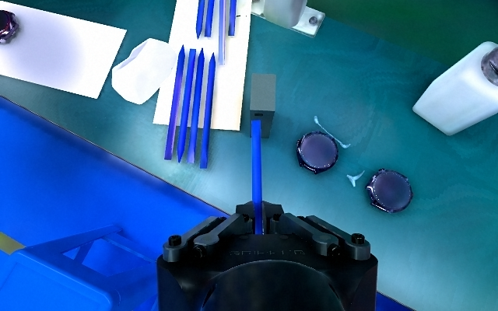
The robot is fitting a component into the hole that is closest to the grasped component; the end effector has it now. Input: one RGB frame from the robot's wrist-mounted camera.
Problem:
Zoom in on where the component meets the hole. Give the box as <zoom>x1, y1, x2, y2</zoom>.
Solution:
<zoom>200, 70, 300, 170</zoom>
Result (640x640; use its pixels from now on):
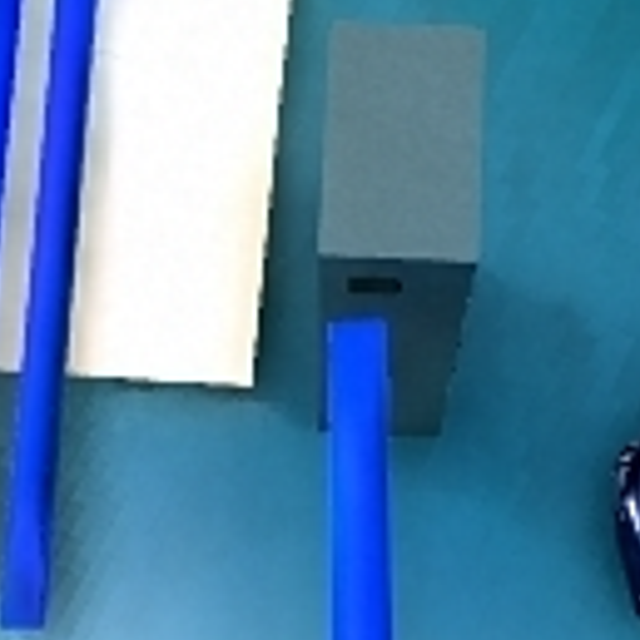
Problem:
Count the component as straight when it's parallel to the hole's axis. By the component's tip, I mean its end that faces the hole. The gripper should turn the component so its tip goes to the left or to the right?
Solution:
So the tip goes to the right.
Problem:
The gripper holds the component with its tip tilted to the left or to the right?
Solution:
The tip is tilted to the left.
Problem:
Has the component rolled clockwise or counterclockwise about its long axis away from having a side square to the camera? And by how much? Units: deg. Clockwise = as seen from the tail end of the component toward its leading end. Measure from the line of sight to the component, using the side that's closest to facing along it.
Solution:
Hard to tell from this view: probably between 10 deg clockwise and 31 deg counterclockwise. A closer look or another angle would help.
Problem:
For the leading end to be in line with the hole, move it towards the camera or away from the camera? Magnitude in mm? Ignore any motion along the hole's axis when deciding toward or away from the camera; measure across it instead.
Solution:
away, 6.2 mm
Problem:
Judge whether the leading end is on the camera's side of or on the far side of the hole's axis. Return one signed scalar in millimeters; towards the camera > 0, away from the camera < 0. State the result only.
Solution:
6.2
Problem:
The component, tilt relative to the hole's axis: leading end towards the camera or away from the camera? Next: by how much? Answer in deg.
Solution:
away, 5 deg
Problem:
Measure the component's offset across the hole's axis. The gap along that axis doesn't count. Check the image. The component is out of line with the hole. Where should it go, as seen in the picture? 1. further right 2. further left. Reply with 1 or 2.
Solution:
1
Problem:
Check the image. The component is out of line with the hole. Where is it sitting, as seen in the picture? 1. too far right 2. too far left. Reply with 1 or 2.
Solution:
2
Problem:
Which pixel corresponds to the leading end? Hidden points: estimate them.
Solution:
(357, 321)
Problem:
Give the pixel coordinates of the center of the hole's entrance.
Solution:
(371, 285)
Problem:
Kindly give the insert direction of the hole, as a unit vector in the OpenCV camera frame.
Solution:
[0.05, -0.97, 0.26]
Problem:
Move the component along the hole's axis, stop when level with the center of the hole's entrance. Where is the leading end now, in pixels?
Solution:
(360, 268)
